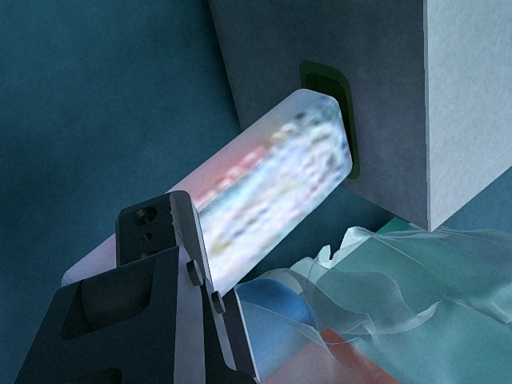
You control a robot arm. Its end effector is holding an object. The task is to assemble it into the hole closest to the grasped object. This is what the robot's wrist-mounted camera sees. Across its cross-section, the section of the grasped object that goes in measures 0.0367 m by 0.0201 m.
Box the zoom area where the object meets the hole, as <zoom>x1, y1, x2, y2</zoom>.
<zoom>90, 0, 390, 300</zoom>
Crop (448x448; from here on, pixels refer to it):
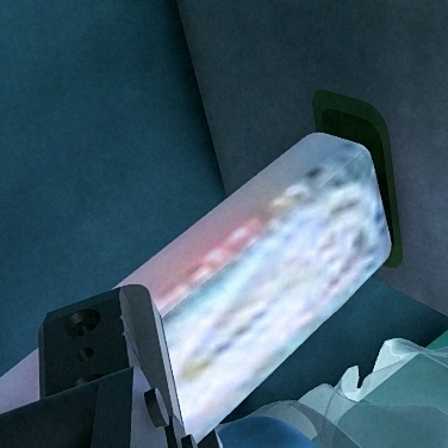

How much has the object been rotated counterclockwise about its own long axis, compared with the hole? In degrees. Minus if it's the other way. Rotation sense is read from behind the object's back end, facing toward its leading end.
-1

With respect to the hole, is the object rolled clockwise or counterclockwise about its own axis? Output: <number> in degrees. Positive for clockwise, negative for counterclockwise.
1

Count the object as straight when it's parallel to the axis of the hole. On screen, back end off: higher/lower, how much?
Lower, 8°

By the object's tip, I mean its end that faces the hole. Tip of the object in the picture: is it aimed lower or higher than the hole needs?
higher

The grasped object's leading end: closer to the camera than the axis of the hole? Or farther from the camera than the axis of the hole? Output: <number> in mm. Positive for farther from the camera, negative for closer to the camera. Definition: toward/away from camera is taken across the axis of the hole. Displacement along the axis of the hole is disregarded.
-5.8
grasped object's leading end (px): (359, 189)
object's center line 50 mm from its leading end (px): (211, 320)
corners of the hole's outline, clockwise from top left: (318, 103), (380, 123), (396, 258), (339, 230)
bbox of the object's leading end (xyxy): [324, 131, 394, 244]
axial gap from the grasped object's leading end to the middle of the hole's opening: 4.5 mm
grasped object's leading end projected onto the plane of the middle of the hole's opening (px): (373, 181)
